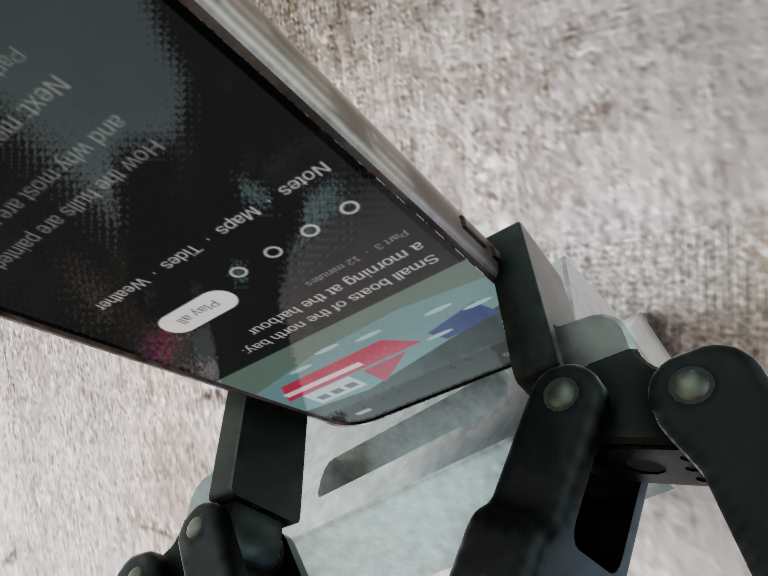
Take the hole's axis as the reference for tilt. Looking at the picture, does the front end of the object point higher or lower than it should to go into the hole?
higher
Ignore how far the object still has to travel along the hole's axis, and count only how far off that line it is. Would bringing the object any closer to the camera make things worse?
Yes
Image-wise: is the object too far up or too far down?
Too far up
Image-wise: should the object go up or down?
Down
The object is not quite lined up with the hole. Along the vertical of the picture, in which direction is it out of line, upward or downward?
Upward
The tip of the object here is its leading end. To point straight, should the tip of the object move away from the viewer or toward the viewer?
toward
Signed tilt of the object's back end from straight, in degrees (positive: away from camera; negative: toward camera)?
-29°
